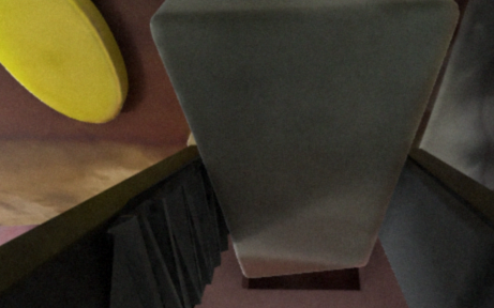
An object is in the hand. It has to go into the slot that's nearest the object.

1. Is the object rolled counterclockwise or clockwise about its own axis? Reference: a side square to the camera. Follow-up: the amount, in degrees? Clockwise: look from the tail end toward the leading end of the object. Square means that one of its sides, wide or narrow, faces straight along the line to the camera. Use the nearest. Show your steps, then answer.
Across its leading end, its midline runs from [245, 259] to [360, 248]
Square to the camera, that would run from [245, 254] to [361, 253]
So it's rolled about 5° counterclockwise
Answer: Counterclockwise, 5°

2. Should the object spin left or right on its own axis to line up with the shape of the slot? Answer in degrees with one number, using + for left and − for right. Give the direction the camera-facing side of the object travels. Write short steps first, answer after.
Across its leading end, its midline runs from [245, 259] to [360, 248]
Matched to the slot, that would run from [246, 253] to [361, 254]
So it's rolled about 7° right
Answer: +7

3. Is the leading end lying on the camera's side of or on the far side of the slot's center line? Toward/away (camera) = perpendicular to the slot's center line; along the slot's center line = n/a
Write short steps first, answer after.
Leading end at [304, 253], slot at [303, 266]
Gap along the axis ≈ 4.9 mm
Pushed straight in, it lands at [304, 259]
Its miss has a component of 7.0 px away from the camera
Scale that way ≈ 2.23 px/mm
Offset = 7.0 / 2.23 = 3.1 mm
Answer: Far side

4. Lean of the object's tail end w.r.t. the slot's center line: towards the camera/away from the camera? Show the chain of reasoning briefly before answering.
If it were straight, the object would be seen about 27° from end-on
It's seen about 30° from end-on
Its tail end leans 30 - 27 = 3° away from the camera, so its leading end points towards the camera
Answer: Away

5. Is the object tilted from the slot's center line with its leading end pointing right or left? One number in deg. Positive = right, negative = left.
0

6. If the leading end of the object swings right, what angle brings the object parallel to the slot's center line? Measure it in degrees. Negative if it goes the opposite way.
0

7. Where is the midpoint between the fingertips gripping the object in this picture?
[306, 194]

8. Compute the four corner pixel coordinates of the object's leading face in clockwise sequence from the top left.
[246, 240], [355, 231], [365, 268], [244, 280]

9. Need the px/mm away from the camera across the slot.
2.3

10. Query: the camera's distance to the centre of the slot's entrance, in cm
11.2 cm

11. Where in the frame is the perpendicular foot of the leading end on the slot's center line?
[303, 261]

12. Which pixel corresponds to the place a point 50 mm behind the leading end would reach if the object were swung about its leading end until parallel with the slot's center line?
[302, 161]

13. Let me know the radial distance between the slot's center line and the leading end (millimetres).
3.1 mm
